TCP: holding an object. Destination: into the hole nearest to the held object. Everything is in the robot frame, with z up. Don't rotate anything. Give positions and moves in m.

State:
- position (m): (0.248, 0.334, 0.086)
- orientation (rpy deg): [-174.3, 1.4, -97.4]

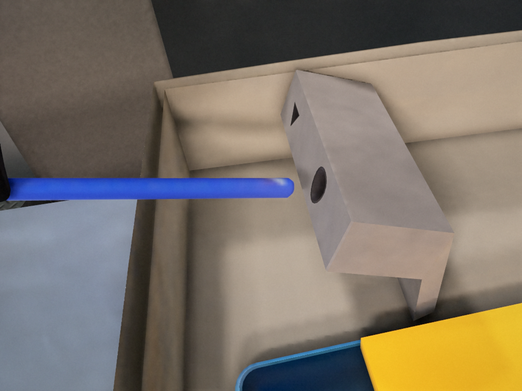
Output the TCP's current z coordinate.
0.086 m
